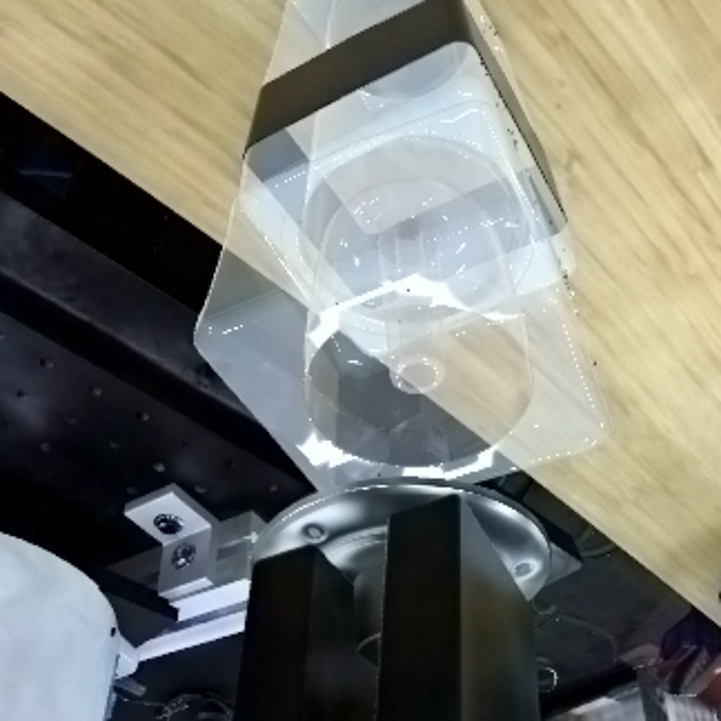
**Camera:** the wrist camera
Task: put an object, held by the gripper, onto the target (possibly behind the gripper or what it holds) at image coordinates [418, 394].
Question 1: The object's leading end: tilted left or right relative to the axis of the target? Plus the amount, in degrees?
0 degrees
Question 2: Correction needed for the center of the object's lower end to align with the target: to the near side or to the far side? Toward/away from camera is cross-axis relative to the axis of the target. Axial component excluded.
Far side
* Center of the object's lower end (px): (401, 568)
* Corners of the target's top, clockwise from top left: (180, 337), (532, 204), (618, 447), (343, 525)
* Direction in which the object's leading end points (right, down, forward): [-0.06, -0.82, 0.58]
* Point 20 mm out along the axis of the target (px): (426, 514)
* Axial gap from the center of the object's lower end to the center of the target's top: 31 mm
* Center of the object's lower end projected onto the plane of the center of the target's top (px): (393, 361)
